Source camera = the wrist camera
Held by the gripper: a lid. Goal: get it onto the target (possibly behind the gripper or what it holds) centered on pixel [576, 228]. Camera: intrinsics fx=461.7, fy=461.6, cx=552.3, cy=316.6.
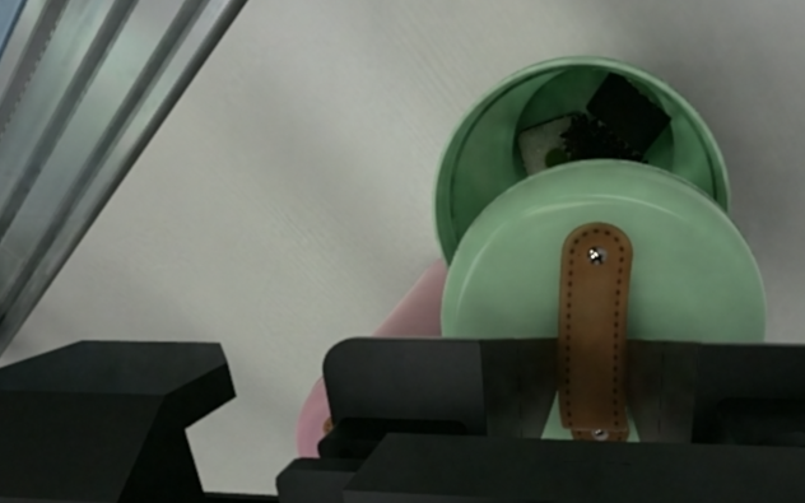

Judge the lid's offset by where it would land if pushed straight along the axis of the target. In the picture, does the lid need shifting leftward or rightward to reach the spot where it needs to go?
It needs shifting leftward.

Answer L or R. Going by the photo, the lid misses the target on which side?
R

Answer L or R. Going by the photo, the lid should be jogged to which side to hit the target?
L

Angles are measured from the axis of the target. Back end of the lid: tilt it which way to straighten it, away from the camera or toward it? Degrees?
Away from the camera, 3°

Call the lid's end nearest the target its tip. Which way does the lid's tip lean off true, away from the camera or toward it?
Away

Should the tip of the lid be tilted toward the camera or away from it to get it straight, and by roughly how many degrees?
Toward the camera, 3°

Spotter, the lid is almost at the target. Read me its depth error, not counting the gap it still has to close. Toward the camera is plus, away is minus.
-31 mm

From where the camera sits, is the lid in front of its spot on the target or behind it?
behind
